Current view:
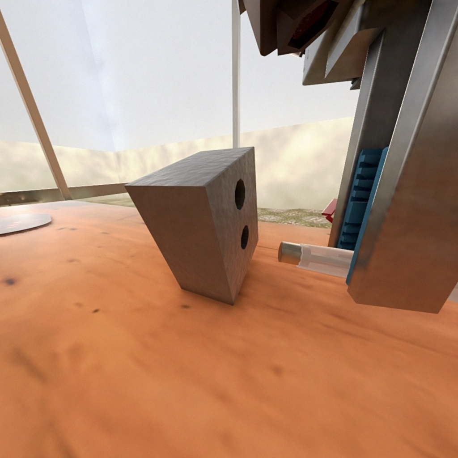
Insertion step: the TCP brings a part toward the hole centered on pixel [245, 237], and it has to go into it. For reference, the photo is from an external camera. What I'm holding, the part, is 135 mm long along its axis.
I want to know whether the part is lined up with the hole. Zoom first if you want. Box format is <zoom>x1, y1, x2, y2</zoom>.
<zoom>170, 120, 380, 330</zoom>
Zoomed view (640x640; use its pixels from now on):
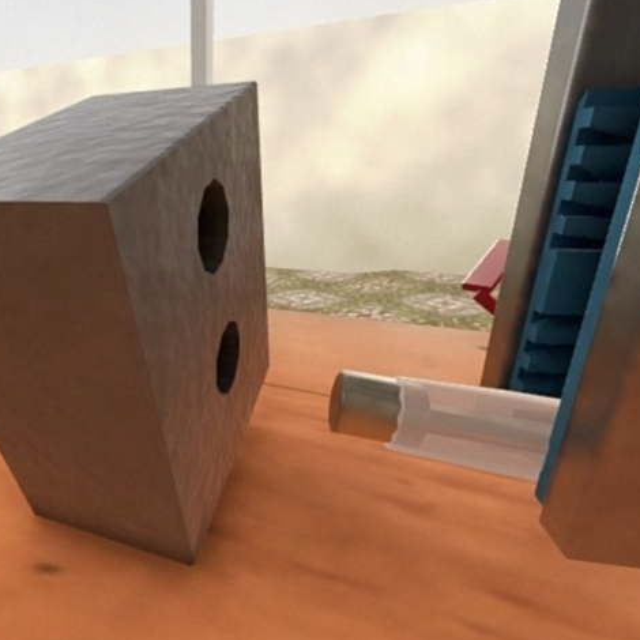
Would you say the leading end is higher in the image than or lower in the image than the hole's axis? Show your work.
Leading end at (334, 401), hole at (228, 358)
Gap along the axis ≈ 18.5 mm
Pushed straight in, it lands at (208, 380)
Its miss has a component of 24.9 px toward the bottom of the picture
Scale that way ≈ 6.2 px/mm
Offset = 24.9 / 6.2 = 4.0 mm
Answer: Lower
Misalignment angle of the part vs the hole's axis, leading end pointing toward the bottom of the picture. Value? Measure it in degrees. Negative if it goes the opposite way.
-1
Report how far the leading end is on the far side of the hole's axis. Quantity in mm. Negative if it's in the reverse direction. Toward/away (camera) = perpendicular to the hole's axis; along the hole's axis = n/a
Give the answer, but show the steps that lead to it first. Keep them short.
Leading end at (334, 401), hole at (228, 358)
Gap along the axis ≈ 18.5 mm
Pushed straight in, it lands at (208, 380)
Its miss has a component of 17.1 px to the near side
Scale that way ≈ 1.86 px/mm
Offset = 17.1 / 1.86 = 9.2 mm
Answer: -9.2
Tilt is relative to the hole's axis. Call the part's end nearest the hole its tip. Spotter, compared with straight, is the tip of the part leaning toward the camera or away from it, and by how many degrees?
Toward the camera, 15°
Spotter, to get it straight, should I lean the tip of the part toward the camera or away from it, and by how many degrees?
Away from the camera, 15°
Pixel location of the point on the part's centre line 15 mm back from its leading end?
(450, 422)
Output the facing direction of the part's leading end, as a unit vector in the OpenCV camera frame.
[-0.98, -0.16, 0.14]
